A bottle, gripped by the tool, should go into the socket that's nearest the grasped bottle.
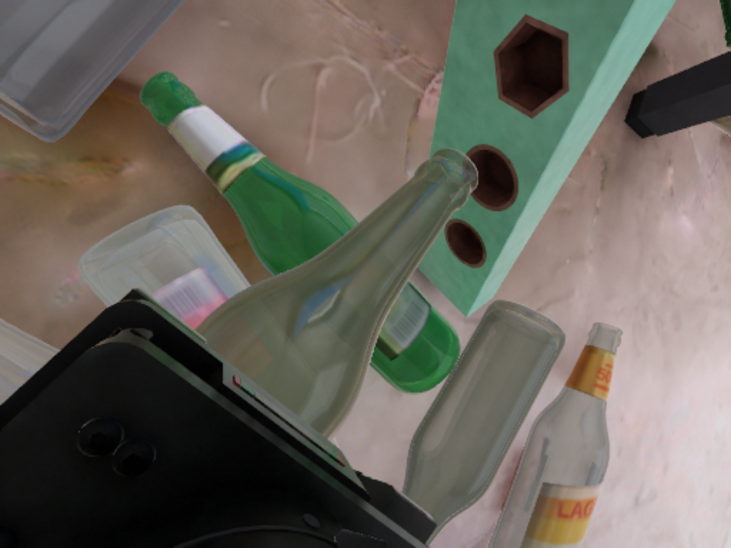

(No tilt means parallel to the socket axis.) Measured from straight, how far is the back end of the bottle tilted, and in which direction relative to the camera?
4°, away from the camera

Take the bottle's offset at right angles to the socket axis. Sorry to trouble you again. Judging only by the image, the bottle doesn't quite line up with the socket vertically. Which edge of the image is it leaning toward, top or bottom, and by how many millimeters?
Top, 13 mm

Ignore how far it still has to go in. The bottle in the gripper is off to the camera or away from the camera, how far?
To the camera, 6 mm.

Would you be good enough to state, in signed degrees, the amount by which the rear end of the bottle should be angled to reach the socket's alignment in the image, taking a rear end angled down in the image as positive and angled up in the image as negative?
-16°

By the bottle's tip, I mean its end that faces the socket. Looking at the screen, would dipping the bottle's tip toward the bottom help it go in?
Yes
